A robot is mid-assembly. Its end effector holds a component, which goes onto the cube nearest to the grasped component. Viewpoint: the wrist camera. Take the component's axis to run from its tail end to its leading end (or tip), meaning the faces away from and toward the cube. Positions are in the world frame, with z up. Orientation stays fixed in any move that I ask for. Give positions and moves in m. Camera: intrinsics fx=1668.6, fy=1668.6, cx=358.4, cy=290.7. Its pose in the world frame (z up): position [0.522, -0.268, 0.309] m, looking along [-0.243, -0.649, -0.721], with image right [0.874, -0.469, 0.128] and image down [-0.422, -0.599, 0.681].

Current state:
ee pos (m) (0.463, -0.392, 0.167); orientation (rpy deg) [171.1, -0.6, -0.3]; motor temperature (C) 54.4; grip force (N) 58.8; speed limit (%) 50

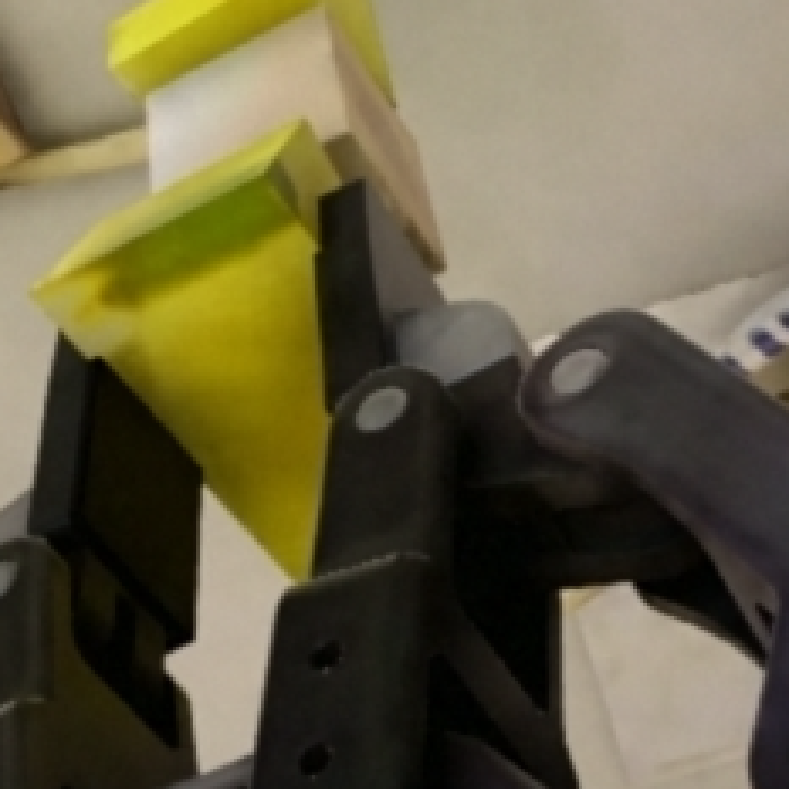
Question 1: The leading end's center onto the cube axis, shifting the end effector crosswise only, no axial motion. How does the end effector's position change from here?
(0.003, 0.006, 0.000)
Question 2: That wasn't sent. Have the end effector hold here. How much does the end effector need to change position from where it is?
(0.000, 0.000, 0.000)
